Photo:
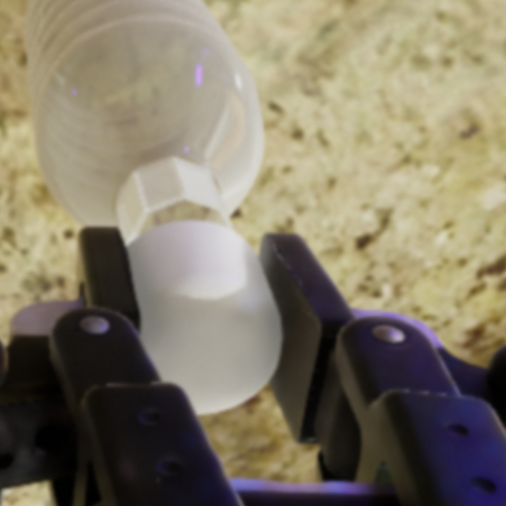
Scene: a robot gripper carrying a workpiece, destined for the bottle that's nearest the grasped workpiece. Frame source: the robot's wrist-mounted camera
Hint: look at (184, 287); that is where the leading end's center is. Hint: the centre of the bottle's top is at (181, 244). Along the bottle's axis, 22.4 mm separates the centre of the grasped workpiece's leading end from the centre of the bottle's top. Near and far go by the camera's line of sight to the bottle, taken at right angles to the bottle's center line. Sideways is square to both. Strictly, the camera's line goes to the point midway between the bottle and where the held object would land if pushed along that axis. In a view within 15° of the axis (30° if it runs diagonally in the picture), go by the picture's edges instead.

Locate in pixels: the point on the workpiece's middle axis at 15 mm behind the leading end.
(197, 333)
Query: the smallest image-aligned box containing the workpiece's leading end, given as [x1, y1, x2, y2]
[106, 219, 262, 351]
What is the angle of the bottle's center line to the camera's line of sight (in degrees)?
31
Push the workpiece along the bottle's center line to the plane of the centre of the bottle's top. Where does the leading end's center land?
(166, 230)
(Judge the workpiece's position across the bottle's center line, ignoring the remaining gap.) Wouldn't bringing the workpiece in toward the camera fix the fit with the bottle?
No
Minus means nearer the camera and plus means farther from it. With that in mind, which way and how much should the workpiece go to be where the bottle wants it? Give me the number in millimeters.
+4 mm
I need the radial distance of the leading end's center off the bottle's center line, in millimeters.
5
